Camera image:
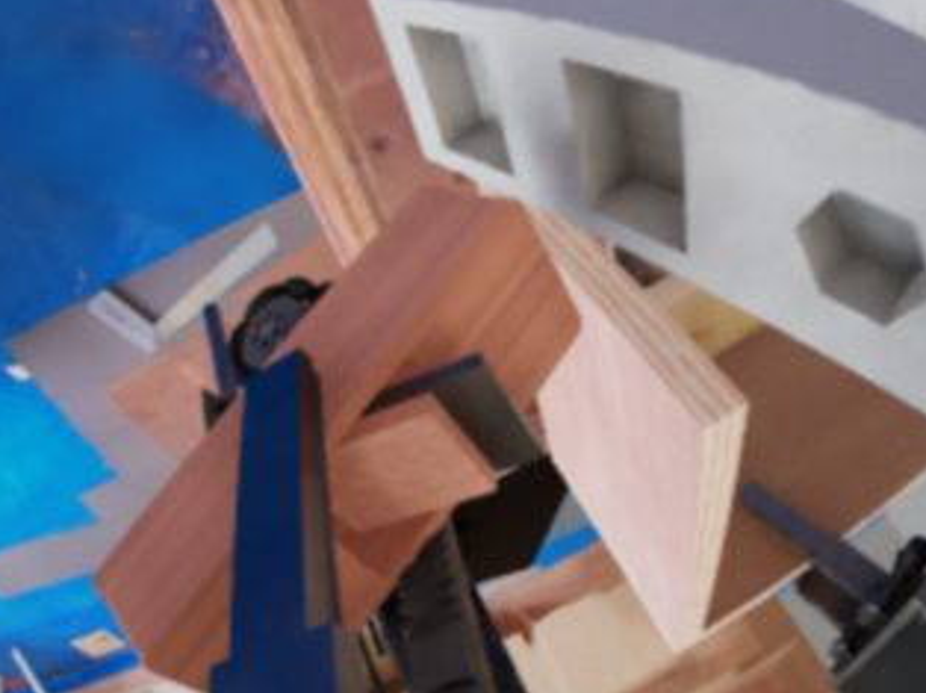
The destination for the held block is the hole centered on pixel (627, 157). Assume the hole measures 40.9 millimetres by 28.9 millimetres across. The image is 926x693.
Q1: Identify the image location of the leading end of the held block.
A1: (505, 253)
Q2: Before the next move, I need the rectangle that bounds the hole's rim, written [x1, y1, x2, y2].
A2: [560, 57, 686, 255]
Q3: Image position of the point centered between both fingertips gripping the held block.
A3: (355, 446)
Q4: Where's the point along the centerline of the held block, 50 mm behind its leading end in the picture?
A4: (364, 432)
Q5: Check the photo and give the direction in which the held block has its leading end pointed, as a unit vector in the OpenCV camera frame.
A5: [0.60, -0.75, 0.27]
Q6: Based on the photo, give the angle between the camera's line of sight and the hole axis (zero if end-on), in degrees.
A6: 51 degrees
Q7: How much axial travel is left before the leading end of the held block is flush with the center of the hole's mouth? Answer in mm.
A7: 25.8 mm
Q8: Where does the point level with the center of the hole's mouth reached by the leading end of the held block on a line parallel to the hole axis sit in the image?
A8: (580, 191)
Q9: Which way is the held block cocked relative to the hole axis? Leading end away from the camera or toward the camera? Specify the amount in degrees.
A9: Away, 1 degree
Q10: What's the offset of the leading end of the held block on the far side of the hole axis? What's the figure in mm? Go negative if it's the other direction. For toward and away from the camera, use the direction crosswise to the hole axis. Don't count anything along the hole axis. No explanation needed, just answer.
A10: 22.5
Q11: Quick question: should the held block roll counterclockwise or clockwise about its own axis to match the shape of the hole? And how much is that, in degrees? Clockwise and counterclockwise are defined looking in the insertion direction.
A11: Clockwise, 10 degrees
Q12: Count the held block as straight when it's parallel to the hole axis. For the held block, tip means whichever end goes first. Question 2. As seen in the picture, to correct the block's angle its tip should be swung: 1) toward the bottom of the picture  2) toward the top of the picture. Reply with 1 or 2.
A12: 1
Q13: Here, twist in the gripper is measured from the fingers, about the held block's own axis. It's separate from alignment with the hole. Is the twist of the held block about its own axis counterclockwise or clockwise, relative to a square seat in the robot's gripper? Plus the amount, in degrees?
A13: Clockwise, 2 degrees
